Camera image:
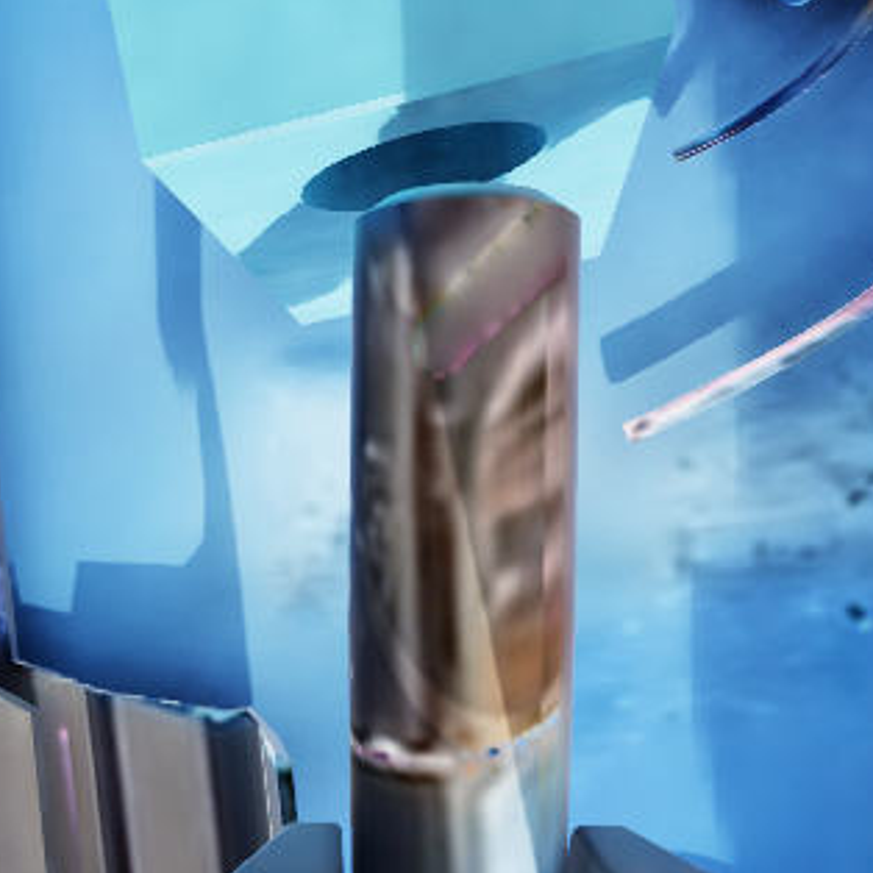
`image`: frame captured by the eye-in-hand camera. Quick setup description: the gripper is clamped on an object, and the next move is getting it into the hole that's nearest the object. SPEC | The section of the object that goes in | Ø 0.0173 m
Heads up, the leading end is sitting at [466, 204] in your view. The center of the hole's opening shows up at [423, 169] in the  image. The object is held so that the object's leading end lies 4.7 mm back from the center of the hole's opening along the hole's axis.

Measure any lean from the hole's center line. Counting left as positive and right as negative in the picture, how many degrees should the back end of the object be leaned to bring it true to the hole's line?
-11.7°

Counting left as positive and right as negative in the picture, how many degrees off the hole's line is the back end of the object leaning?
11.7°

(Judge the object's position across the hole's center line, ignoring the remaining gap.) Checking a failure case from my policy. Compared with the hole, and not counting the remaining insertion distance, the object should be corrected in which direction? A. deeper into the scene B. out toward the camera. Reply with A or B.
A

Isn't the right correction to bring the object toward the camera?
No
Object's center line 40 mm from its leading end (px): [459, 729]
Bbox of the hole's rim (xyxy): [300, 121, 546, 211]
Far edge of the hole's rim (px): [430, 200]
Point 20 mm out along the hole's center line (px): [471, 417]
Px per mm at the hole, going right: 12.7
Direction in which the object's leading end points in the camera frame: [0.00, -1.00, -0.09]
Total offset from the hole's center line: 6 mm
